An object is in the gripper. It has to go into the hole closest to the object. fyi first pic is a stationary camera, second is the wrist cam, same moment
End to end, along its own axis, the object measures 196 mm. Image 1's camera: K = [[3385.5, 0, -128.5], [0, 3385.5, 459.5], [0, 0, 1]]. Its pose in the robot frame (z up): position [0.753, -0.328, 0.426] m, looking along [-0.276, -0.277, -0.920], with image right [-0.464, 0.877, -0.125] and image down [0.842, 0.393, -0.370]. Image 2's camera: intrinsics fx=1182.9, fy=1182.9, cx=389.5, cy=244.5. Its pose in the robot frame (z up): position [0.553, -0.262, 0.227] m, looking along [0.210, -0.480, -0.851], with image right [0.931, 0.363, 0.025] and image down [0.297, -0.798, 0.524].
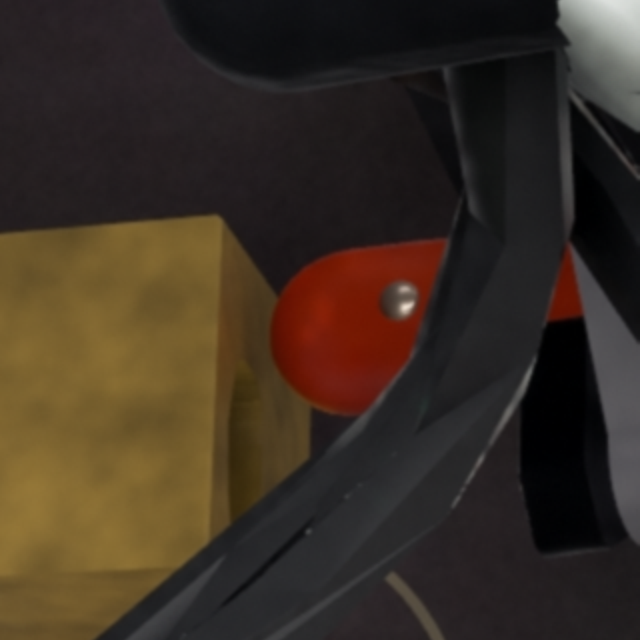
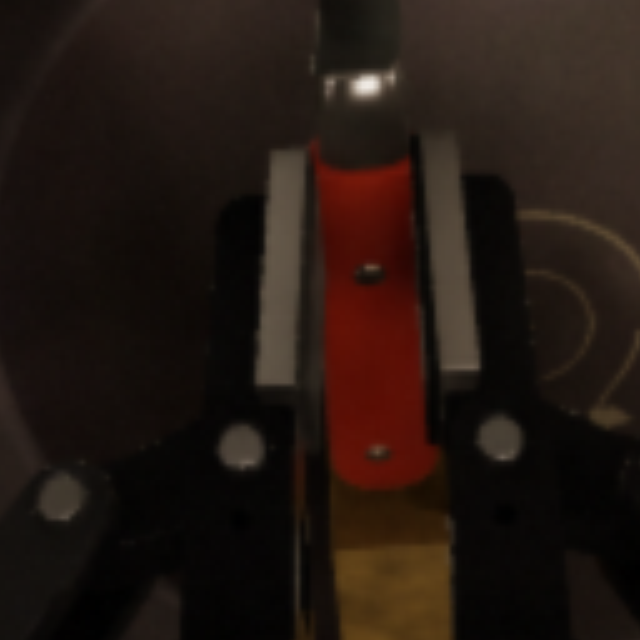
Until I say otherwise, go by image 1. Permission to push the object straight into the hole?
No. Tilt the object's rear end 3 degrees toward the bottom of the picture and 4 degrees further from the camera, pivoting on its leading end. Shift the object 13.2 mm toward the bottom of the picture and 5.7 mm nearer to the camera. Then slide it straight in.
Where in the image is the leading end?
(273, 342)
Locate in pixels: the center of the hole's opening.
(244, 457)
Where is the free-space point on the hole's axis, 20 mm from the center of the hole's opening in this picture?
(416, 447)
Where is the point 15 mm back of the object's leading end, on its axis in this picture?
(397, 326)
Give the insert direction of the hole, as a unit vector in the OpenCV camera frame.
[-0.93, 0.06, 0.37]
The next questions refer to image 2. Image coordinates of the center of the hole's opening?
(463, 481)
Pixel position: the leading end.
(386, 476)
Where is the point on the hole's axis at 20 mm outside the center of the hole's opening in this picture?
(465, 418)
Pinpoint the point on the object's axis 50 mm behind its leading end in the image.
(374, 318)
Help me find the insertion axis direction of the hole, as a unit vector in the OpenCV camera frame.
[0.02, 0.70, 0.72]
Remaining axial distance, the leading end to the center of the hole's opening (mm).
2.7 mm
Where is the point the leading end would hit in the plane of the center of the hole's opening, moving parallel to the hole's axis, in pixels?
(386, 484)
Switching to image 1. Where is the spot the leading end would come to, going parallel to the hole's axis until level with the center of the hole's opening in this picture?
(250, 343)
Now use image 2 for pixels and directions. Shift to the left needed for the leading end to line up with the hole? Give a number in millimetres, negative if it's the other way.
-14.3
